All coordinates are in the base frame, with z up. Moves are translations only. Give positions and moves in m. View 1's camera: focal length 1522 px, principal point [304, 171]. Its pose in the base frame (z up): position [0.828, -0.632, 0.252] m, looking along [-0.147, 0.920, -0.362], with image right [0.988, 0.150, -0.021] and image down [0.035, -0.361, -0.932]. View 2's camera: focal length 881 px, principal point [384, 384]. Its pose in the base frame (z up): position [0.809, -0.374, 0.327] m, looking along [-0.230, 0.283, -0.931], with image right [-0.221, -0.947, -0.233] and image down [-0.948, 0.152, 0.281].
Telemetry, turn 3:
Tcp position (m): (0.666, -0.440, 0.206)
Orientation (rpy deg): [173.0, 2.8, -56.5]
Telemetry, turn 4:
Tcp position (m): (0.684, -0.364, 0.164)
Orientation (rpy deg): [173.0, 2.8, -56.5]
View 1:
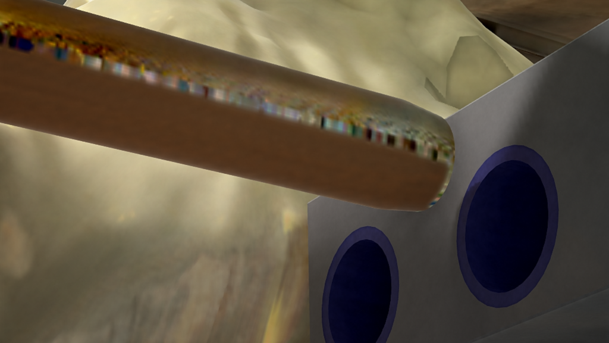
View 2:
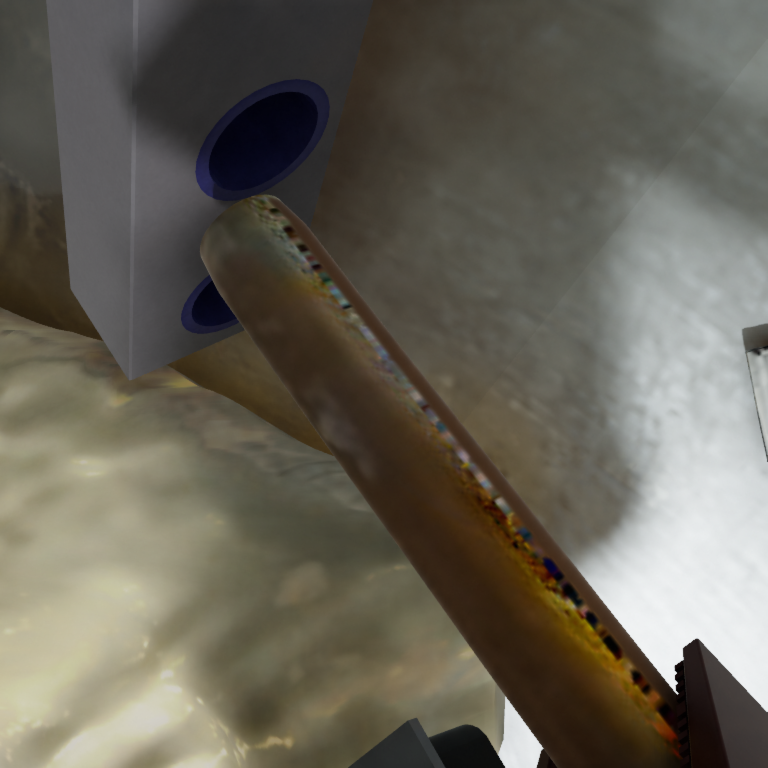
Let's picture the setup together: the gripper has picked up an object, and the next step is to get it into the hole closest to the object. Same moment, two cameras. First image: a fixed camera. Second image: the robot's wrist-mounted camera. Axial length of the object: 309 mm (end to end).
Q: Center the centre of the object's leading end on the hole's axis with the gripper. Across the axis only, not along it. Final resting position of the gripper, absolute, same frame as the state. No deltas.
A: (0.691, -0.379, 0.157)
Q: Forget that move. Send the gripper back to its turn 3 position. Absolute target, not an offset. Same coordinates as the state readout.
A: (0.666, -0.440, 0.206)
